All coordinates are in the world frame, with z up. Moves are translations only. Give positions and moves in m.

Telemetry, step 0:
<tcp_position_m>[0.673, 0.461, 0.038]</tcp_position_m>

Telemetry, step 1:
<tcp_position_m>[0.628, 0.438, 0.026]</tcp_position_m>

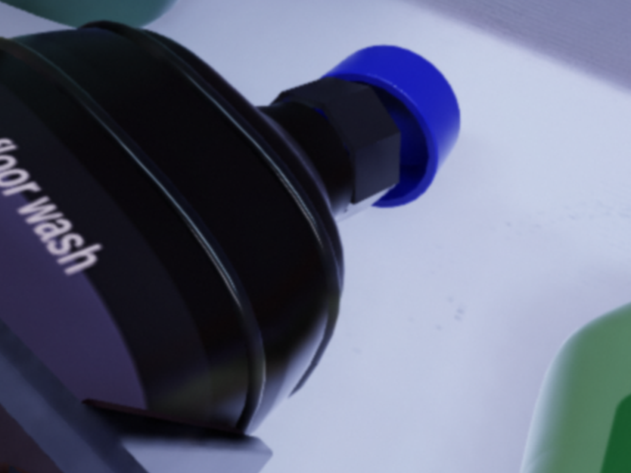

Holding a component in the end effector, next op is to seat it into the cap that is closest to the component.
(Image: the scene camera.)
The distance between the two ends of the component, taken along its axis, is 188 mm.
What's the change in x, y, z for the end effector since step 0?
[-0.045, -0.023, -0.012]
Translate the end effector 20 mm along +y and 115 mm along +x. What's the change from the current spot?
[0.115, 0.020, 0.000]
